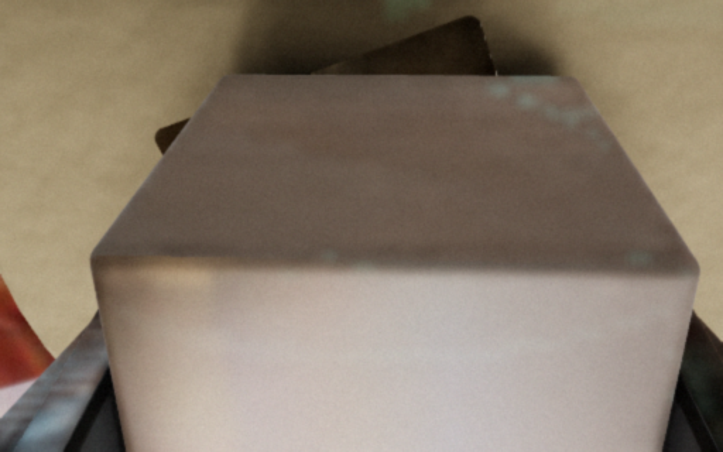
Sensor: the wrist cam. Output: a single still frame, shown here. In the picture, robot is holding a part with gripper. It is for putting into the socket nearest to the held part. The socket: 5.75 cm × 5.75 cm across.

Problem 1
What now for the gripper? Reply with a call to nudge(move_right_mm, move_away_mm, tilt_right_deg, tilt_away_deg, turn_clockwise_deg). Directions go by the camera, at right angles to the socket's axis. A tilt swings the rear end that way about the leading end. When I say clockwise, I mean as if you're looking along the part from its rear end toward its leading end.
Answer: nudge(-4.7, 0.3, 0, 1, -21)
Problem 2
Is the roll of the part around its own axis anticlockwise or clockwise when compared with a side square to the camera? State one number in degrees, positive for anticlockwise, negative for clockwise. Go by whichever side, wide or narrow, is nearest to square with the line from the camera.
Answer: 1
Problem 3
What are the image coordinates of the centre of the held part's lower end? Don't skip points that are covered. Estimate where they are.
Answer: [395, 232]
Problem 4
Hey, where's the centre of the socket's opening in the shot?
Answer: [369, 223]
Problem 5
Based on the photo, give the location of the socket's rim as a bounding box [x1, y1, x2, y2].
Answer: [150, 11, 570, 385]
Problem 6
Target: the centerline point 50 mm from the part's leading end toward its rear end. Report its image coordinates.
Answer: [389, 431]
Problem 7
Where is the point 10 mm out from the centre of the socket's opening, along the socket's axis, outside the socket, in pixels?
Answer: [366, 251]
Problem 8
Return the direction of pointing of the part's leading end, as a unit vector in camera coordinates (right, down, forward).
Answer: [0.05, -0.46, 0.89]
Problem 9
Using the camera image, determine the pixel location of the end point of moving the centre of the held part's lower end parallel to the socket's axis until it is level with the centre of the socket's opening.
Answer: [396, 223]
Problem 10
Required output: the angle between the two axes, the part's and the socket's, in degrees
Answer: 1°
